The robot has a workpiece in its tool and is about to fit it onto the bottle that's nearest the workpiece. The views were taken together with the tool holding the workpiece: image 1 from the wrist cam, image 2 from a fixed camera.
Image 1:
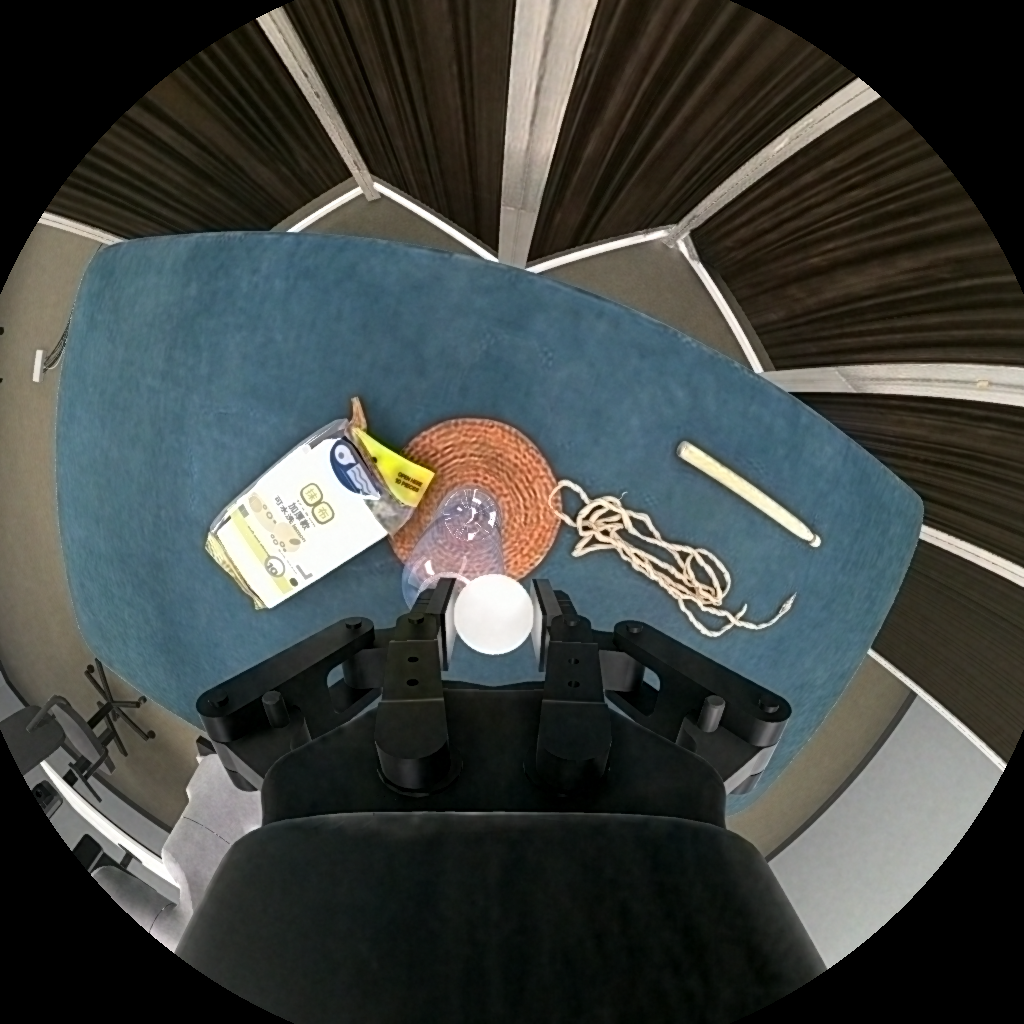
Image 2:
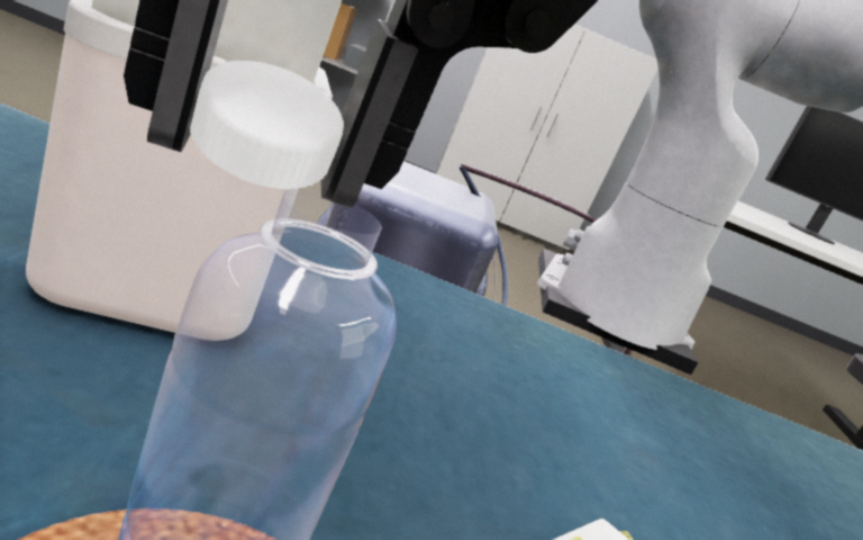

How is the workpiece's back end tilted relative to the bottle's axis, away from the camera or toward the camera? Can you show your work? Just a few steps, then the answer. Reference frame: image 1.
Leading end at [493, 612]
10 mm back along its center line: [493, 616]
If it were straight, that would be at [494, 624]
The difference has a component of 7.7 px toward the camera
At about 2.22 px/mm, that's 7.7 / 2.22 = 3.5 mm
Its back end leans asin(3.5 / 10) = 20° that way, so its leading end points away from the camera
So: Toward
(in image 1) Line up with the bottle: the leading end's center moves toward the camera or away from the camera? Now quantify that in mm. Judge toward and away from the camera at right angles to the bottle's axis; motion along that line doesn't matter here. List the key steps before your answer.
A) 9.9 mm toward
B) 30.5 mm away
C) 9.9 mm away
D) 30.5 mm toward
Image 1: leading end at [493, 612], bottle at [448, 602]
Image 2: leading end at [262, 141], bottle at [320, 245]
Let g be the gap along the axis, d the offset away from image 1's camera, and s the offset to the right in image 1
s ≈ 20.1 mm
In image 1 it looks 0.0 mm out along the axis: 0.48 g + 0.87 d - 0.1 s = 0.0
In image 2 it looks 17.3 mm out along the axis: 0.94 g + 0.34 d - 0.01 s = 17.3
Solving: g = 22.2 mm, d = -9.9 mm
So: C
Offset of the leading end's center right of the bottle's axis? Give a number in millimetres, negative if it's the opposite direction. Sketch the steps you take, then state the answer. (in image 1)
Leading end at [493, 612], bottle at [448, 602]
Gap along the axis ≈ 22.5 mm
Pushed straight on, it lands at [493, 588]
Its miss has a component of 43.2 px right
Scale that way ≈ 2.15 px/mm
Offset = 43.2 / 2.15 = 20.1 mm
So: 20.1
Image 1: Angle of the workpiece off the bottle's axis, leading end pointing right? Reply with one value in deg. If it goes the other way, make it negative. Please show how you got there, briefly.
Leading end at [493, 612]
10 mm back along its center line: [493, 616]
If it were straight, that would be at [494, 624]
The difference has a component of 1.3 px left
At about 2.61 px/mm, that's 1.3 / 2.61 = 0.5 mm
Its back end leans asin(0.5 / 10) = 3° that way, so its leading end points right
So: 3
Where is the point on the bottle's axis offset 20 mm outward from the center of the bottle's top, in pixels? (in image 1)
[443, 624]
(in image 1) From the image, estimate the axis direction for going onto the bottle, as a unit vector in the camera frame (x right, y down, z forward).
[-0.05, -0.25, 0.97]
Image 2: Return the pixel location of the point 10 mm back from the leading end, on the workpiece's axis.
[275, 104]
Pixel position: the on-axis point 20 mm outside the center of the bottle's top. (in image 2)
[347, 172]
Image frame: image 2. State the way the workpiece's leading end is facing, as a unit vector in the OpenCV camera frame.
[-0.42, 0.67, 0.61]
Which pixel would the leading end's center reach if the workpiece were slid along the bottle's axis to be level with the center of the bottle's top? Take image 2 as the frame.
[234, 231]
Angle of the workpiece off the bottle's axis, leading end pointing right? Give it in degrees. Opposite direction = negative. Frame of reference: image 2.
-2
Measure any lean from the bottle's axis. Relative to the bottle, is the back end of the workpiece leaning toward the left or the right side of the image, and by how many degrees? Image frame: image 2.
Toward the right side, 2 degrees
